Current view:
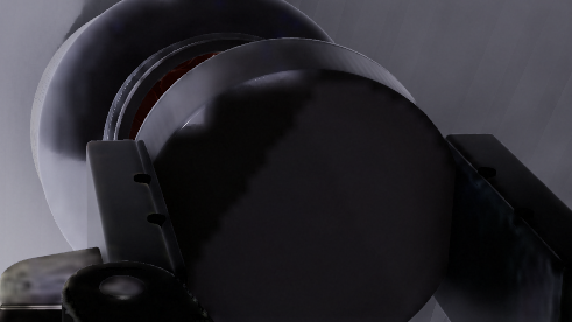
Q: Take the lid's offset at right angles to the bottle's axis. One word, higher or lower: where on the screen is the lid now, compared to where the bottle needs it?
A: lower
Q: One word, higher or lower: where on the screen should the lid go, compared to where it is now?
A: higher
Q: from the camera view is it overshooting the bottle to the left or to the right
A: to the right
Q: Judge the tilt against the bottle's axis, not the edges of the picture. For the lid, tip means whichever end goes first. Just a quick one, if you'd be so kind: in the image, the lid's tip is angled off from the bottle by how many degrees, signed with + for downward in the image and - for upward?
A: -20°
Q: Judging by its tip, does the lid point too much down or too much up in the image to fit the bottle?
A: up
